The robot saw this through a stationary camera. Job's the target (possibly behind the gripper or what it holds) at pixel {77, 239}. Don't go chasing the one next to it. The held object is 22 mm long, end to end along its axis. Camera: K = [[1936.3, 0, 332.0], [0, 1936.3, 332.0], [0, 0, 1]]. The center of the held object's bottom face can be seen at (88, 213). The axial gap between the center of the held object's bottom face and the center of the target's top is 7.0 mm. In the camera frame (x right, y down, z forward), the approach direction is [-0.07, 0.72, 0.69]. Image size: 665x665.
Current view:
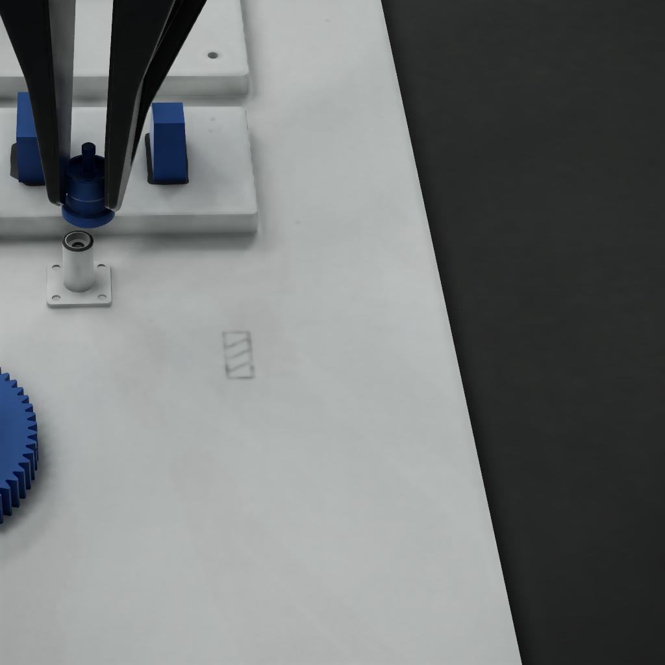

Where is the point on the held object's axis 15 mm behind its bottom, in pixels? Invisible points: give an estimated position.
(88, 167)
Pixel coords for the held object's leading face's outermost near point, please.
(88, 229)
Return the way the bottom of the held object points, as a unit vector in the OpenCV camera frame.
[-0.08, 0.76, 0.64]
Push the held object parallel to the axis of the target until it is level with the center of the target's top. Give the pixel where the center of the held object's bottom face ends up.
(88, 233)
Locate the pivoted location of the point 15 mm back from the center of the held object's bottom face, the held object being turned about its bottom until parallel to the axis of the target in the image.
(87, 169)
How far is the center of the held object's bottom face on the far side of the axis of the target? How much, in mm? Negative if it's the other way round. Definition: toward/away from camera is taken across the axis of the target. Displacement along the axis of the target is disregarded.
+2.7
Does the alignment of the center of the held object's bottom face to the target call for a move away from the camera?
no
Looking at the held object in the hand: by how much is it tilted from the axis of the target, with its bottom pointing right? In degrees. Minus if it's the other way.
-1
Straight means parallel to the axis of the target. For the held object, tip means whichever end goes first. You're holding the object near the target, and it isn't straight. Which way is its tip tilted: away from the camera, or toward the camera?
toward
